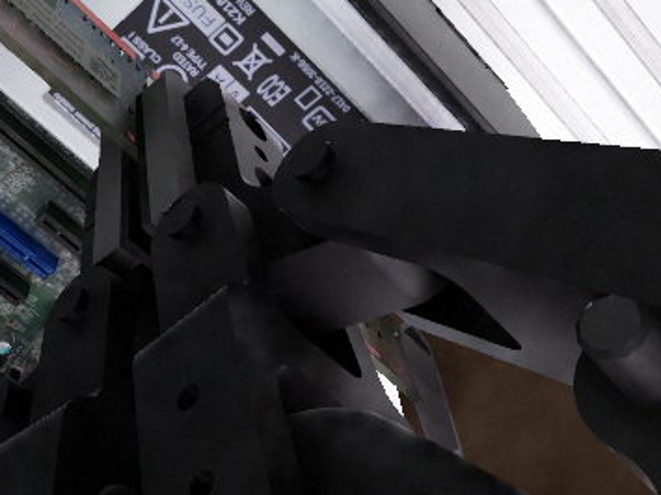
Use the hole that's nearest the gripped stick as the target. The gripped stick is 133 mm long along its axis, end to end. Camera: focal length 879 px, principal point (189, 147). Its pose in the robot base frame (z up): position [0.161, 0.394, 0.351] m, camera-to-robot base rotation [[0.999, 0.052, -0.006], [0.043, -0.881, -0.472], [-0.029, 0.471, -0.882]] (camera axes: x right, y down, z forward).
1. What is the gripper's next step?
Swing the gripped stick's rear end 6 degrees further from the camera, pivoting on its leading end. Shift the gripped stick 0.27 cm toward the bottom of the picture and 1.09 cm nearer to the camera. Then slide it straight in.
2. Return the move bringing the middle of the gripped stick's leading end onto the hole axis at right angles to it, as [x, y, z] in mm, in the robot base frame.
[1.1, 1.1, 11.1]
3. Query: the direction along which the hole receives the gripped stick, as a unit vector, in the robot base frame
[0.73, -0.69, 0.00]
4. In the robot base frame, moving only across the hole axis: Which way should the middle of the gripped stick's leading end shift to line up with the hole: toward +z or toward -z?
+z
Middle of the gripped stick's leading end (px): (397, 340)
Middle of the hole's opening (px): (425, 385)
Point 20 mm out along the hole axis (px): (357, 323)
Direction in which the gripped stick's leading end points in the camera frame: [0.67, 0.61, 0.42]
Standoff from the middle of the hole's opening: 0.31 cm
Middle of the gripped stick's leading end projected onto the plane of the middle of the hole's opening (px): (407, 349)
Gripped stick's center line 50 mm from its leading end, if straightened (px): (222, 179)
